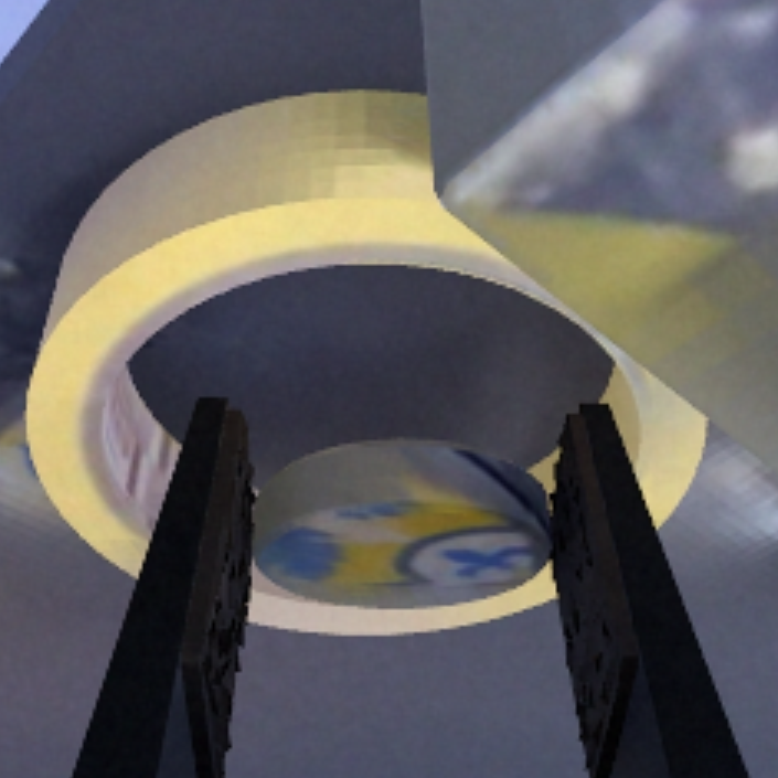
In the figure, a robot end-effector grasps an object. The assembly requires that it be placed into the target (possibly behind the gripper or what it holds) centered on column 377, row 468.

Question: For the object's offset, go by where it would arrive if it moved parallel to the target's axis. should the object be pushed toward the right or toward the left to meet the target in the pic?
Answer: toward the left

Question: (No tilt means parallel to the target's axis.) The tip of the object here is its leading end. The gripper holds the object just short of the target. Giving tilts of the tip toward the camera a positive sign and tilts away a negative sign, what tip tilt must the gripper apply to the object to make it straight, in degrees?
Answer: -13.8°
